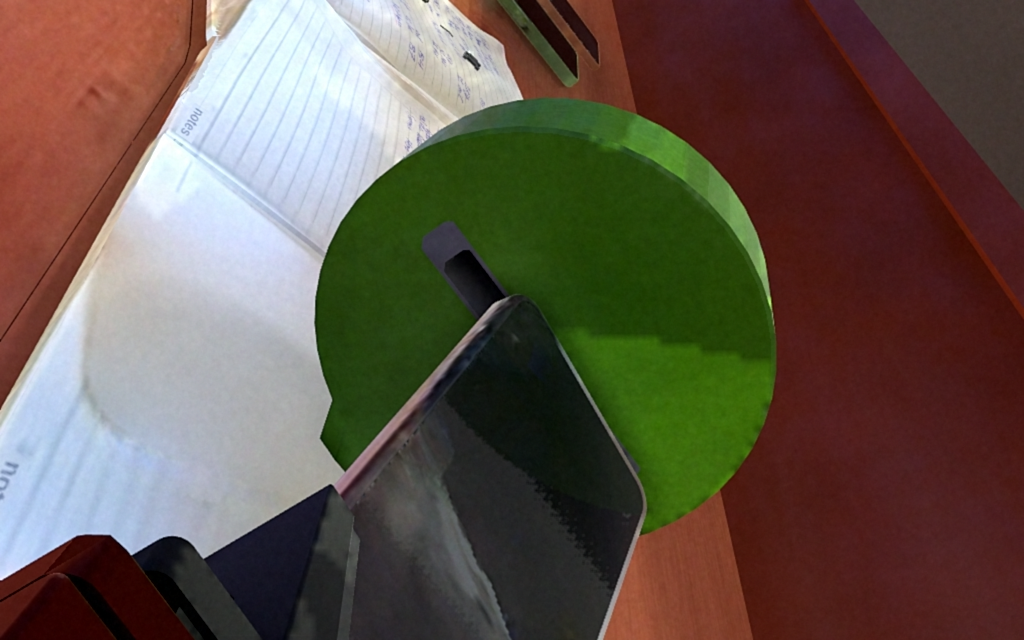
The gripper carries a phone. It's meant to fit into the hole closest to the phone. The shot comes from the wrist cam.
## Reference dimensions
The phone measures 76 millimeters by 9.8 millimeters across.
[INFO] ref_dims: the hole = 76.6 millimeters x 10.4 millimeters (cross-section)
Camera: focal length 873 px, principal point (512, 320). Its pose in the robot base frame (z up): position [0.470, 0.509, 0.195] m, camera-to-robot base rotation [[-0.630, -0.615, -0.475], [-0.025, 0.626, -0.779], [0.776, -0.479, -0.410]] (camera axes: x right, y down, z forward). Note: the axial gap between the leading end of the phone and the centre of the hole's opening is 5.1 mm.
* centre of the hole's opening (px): (532, 360)
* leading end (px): (578, 399)
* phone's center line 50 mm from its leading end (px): (520, 503)
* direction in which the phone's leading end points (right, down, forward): [0.34, -0.42, 0.84]
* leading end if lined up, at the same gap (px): (529, 368)
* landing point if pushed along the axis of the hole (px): (580, 391)
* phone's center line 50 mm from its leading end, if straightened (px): (548, 504)
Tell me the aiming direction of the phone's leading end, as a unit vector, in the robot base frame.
[-0.35, -0.93, 0.12]
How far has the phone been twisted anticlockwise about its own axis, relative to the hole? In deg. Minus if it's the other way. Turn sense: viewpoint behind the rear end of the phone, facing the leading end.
-6
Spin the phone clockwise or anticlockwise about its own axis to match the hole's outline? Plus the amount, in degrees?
anticlockwise, 6 deg
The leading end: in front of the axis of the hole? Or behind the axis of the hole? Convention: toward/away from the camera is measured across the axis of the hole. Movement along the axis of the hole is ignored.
behind
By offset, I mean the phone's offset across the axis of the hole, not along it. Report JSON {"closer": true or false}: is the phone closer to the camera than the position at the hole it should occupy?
{"closer": false}
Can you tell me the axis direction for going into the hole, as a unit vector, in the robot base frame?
[-0.30, -0.96, 0.00]
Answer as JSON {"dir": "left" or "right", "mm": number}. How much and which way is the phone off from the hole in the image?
{"dir": "right", "mm": 16.1}
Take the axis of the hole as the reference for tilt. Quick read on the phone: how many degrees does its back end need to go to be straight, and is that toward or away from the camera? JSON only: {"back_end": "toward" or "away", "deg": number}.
{"back_end": "toward", "deg": 3}
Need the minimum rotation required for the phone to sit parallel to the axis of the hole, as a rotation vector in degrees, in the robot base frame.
[7, -2, 4]
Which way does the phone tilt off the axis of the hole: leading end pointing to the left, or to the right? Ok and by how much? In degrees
right, 7 deg
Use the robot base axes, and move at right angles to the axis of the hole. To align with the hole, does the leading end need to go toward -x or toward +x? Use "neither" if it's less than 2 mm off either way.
+x
